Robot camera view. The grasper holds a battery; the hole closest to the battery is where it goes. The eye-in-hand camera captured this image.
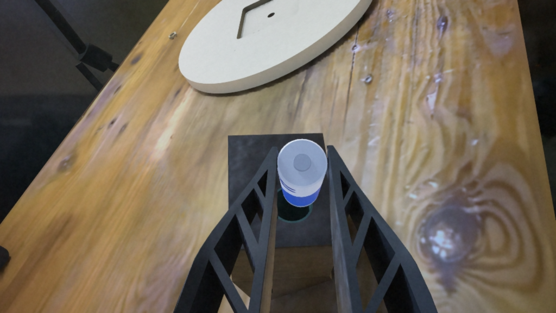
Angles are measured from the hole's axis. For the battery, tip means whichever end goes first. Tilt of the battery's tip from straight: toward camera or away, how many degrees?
Away, 23°
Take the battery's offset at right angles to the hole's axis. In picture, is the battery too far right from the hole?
Yes
